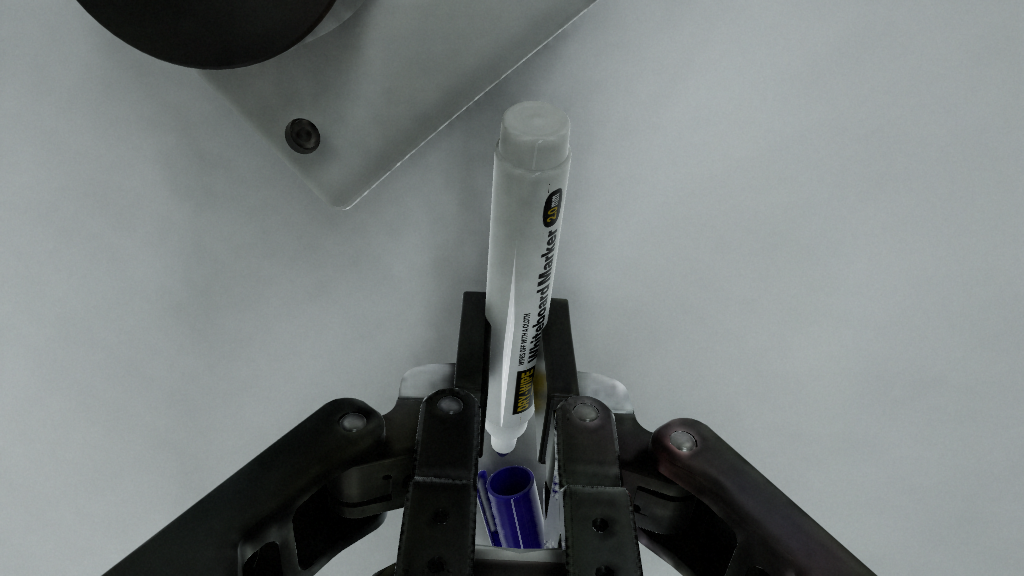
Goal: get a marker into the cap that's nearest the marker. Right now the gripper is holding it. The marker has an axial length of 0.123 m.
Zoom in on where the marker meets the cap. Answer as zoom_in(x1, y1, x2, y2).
zoom_in(370, 340, 580, 550)
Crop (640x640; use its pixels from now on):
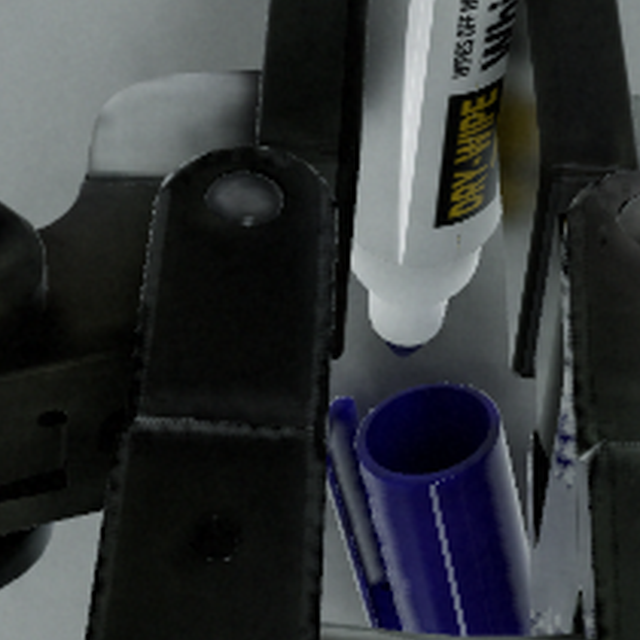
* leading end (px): (402, 351)
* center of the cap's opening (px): (427, 430)
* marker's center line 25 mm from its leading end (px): (416, 215)
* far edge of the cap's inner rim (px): (418, 390)
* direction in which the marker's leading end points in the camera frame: [-0.06, 0.67, 0.74]
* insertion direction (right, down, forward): [0.18, 0.88, 0.43]
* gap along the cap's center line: 12.9 mm
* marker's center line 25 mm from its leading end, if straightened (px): (354, 145)
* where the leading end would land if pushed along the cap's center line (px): (425, 450)
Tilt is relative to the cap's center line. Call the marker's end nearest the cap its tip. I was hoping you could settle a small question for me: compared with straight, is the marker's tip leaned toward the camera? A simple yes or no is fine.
No
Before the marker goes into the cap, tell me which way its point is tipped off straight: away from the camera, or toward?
Away
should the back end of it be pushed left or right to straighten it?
left
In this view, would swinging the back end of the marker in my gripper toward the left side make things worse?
No
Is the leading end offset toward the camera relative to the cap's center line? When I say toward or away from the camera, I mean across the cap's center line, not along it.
yes
